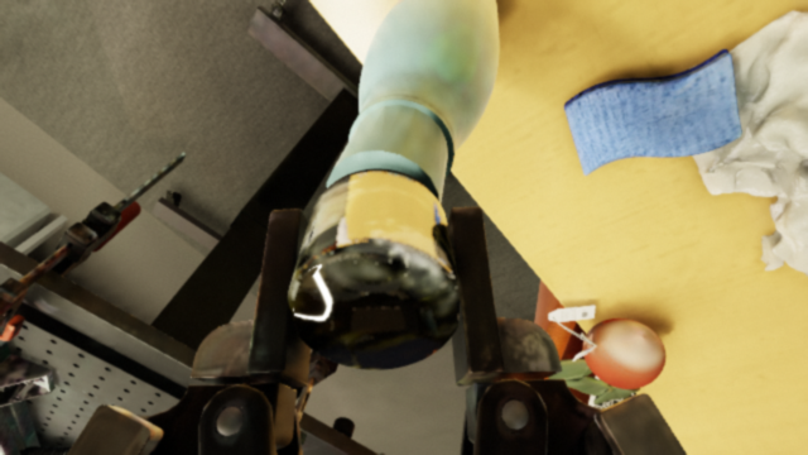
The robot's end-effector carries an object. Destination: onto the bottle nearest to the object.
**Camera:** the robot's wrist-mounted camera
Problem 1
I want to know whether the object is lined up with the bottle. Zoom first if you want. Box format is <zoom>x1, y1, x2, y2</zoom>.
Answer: <zoom>220, 90, 560, 430</zoom>
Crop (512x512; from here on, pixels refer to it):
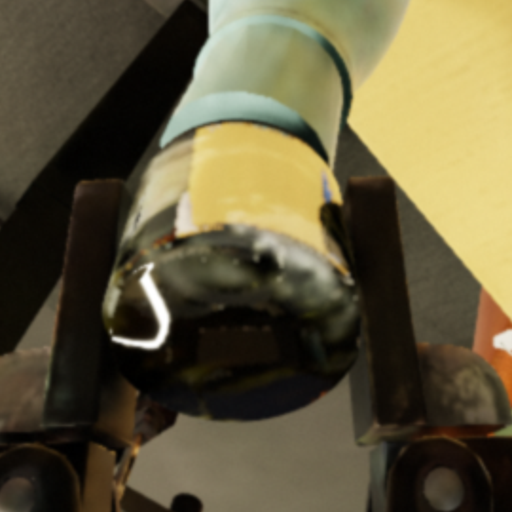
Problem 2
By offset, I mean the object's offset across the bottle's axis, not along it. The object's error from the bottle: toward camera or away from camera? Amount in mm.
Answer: Away from camera, 5 mm.
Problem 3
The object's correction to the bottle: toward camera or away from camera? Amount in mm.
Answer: Toward camera, 5 mm.
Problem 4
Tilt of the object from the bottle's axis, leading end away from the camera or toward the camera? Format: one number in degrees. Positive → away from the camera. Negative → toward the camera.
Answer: 7
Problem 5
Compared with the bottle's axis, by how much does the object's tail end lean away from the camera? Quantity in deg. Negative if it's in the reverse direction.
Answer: -7
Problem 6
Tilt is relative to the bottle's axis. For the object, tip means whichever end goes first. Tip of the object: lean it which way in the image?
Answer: Right
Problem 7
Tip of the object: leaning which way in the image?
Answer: Left
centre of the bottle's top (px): (243, 171)
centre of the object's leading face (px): (238, 207)
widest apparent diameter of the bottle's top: 175 px
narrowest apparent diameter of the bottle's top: 141 px
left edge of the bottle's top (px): (160, 140)
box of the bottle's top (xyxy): [158, 92, 330, 238]
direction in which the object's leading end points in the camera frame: [-0.05, -0.56, 0.83]
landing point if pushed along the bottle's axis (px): (243, 195)
